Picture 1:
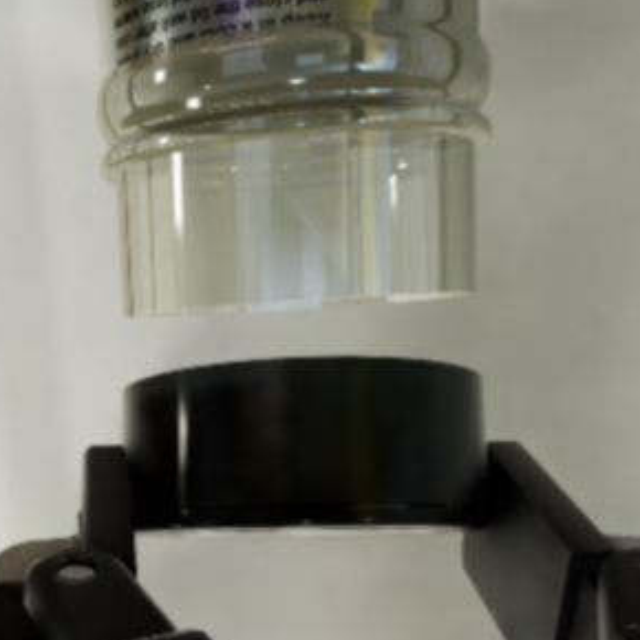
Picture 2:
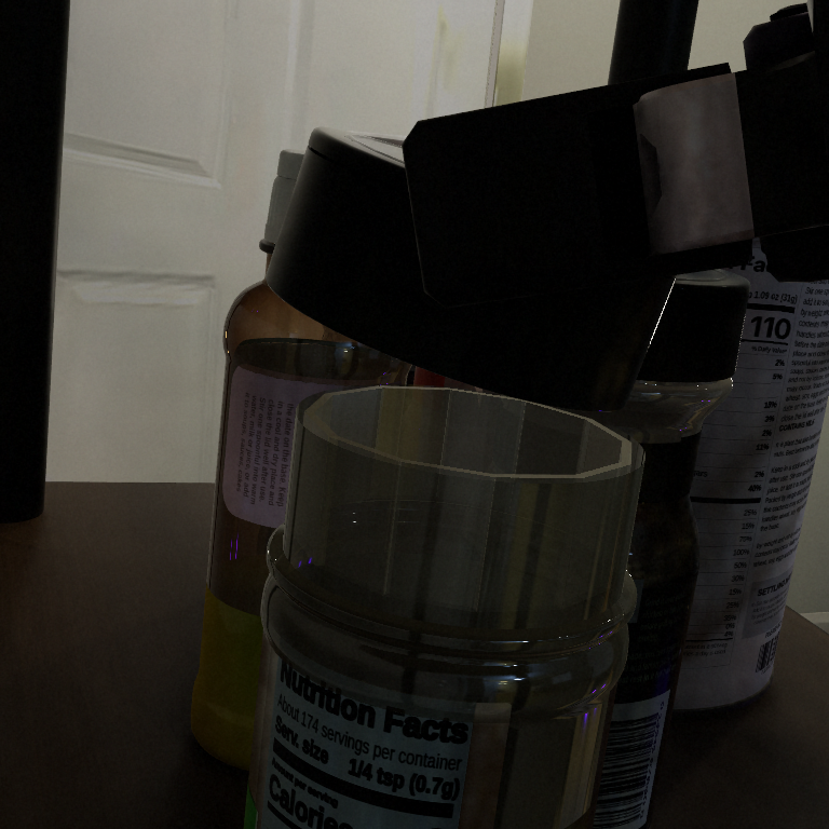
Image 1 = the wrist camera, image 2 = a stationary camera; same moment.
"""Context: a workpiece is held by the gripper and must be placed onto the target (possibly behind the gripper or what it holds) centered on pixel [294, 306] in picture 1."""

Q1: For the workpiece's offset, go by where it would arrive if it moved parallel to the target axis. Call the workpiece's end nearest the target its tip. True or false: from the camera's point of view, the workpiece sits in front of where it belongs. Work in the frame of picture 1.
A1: False
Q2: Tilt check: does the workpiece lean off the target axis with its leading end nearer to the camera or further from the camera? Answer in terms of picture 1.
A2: Further
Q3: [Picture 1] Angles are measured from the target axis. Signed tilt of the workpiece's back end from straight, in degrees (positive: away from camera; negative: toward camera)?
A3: -12°
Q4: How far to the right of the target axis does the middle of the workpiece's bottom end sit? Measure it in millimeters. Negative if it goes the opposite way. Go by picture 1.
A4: -0.3
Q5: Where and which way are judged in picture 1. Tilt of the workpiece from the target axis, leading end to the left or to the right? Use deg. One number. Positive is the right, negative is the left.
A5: 1
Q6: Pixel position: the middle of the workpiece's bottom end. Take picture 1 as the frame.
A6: [296, 389]
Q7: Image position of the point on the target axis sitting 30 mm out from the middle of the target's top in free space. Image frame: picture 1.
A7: [302, 506]
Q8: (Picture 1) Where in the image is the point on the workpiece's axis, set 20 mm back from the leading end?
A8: [299, 519]
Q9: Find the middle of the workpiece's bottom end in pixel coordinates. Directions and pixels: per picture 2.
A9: [446, 337]
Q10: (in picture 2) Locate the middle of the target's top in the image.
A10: [470, 427]
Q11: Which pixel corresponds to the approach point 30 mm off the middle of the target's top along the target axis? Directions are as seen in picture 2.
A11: [498, 220]
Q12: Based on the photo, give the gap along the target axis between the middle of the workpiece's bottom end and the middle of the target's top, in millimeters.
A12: 12.6 mm
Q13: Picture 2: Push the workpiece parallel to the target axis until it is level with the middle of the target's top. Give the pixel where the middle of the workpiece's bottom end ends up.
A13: [436, 421]
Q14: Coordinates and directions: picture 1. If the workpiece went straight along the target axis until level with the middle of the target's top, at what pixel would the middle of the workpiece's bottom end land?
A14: [293, 307]
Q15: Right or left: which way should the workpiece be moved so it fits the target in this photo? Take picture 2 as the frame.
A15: right
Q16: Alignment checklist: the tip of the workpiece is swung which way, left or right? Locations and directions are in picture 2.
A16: left
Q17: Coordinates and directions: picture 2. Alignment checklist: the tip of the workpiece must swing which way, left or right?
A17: right
